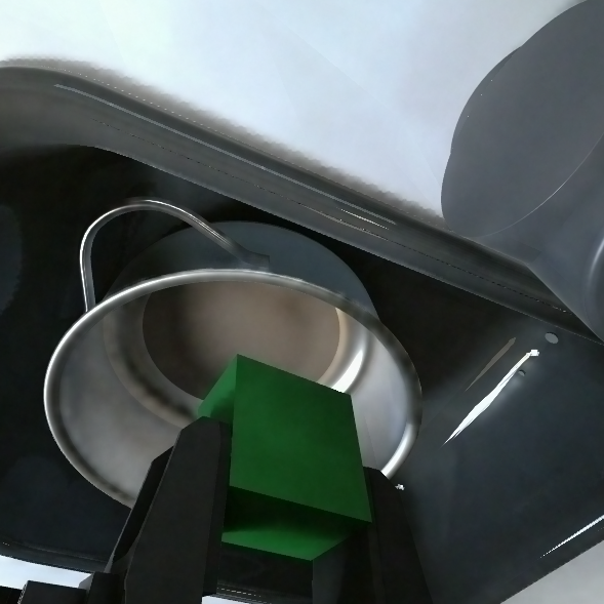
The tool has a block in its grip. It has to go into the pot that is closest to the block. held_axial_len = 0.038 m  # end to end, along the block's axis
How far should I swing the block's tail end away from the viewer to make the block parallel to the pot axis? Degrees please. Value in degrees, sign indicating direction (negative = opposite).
-7

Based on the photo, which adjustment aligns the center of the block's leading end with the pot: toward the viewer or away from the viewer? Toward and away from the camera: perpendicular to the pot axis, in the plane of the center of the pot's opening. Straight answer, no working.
away

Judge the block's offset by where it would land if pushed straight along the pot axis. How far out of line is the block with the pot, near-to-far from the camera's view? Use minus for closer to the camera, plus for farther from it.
-20 mm

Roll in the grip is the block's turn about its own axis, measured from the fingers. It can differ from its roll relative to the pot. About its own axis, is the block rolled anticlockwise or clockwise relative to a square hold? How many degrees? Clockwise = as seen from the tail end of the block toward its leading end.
0°

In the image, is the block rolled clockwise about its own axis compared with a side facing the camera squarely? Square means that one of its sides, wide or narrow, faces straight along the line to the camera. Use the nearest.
yes

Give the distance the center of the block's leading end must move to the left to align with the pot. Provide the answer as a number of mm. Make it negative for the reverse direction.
12

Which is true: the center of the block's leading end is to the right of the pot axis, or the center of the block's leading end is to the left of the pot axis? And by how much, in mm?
12 mm right
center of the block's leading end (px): (273, 401)
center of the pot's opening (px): (233, 432)
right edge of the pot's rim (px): (408, 437)
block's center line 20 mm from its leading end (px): (274, 461)
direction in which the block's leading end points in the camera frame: [0.00, -0.69, 0.72]
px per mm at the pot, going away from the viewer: 2.0
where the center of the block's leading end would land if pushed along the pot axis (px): (273, 389)
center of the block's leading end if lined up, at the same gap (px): (233, 444)
